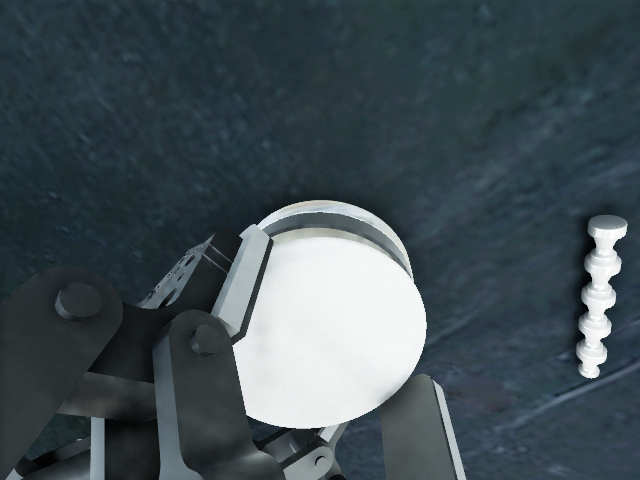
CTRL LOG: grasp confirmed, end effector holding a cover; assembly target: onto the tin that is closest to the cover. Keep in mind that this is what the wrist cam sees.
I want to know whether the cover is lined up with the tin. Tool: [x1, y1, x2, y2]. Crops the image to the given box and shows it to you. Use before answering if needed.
[60, 70, 440, 450]
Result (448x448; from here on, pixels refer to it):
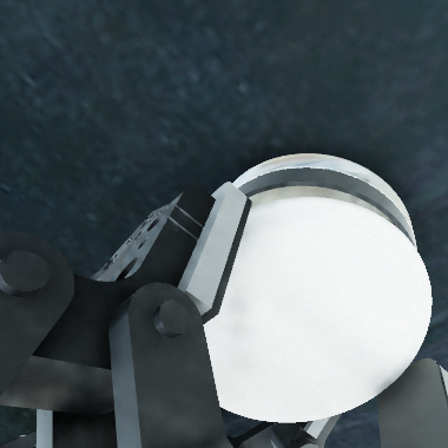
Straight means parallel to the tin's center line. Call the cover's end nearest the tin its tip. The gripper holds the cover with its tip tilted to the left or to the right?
The tip is tilted to the left.
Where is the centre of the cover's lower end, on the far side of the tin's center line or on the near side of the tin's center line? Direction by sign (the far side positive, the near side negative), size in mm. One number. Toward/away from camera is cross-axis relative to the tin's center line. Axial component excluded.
-5.2
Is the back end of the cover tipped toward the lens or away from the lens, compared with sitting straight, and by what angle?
Toward the lens, 10°
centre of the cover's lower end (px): (301, 318)
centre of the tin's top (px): (307, 279)
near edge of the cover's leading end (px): (311, 195)
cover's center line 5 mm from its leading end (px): (303, 330)
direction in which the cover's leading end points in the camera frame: [-0.12, -0.37, 0.92]
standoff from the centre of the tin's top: 22.4 mm
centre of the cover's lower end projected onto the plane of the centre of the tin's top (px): (307, 266)
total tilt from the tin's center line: 14°
